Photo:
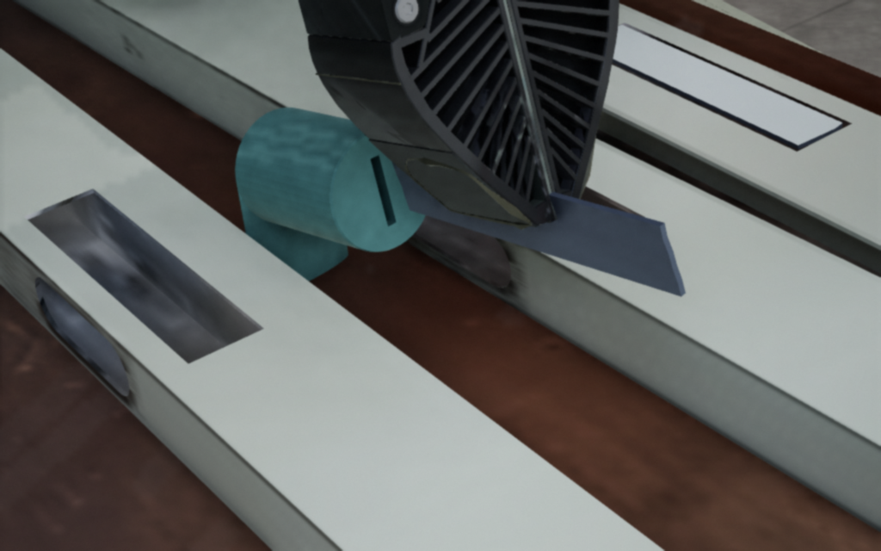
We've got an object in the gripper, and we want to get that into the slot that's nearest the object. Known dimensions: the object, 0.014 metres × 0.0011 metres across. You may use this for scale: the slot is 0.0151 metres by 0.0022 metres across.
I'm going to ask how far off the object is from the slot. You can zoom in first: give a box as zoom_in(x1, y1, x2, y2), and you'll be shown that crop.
zoom_in(300, 100, 490, 290)
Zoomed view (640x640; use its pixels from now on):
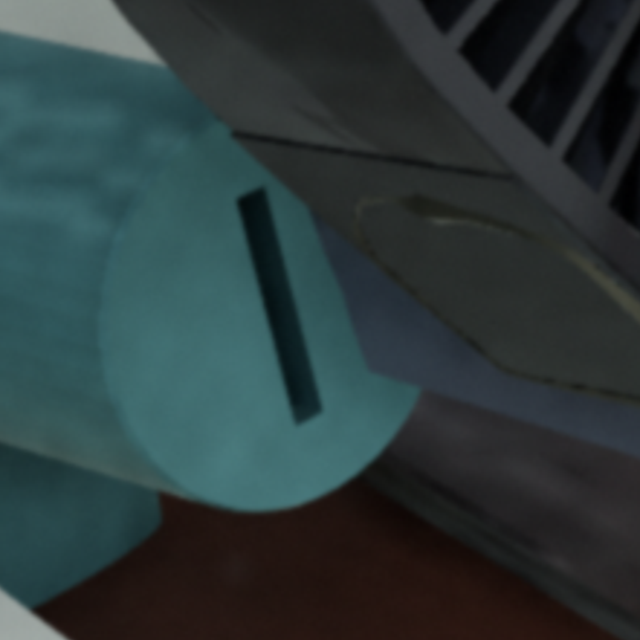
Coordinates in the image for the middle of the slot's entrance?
(280, 306)
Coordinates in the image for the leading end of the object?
(337, 265)
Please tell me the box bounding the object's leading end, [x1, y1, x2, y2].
[290, 157, 382, 371]
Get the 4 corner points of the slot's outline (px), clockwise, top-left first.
(236, 199), (264, 185), (323, 412), (295, 426)
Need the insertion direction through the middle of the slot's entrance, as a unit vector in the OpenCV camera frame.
[-0.61, -0.19, 0.77]
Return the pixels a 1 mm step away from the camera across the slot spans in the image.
13.3
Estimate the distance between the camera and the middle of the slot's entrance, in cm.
37.7 cm
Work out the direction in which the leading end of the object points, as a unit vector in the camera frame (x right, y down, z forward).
[-0.61, -0.22, 0.76]
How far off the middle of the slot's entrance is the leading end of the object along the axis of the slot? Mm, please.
13.7 mm
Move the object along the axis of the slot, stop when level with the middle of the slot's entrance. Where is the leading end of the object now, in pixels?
(201, 231)
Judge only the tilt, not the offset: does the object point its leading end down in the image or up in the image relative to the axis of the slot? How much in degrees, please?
1.7° up
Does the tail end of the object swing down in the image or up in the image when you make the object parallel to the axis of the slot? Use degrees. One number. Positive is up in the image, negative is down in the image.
1.7
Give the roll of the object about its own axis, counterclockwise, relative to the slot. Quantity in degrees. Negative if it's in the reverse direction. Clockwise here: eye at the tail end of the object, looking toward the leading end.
8.0
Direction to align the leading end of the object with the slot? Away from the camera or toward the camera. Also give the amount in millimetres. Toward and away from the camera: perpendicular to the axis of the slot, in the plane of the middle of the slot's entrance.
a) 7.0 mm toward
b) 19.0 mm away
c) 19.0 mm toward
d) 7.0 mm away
d
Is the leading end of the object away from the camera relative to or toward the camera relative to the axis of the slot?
toward
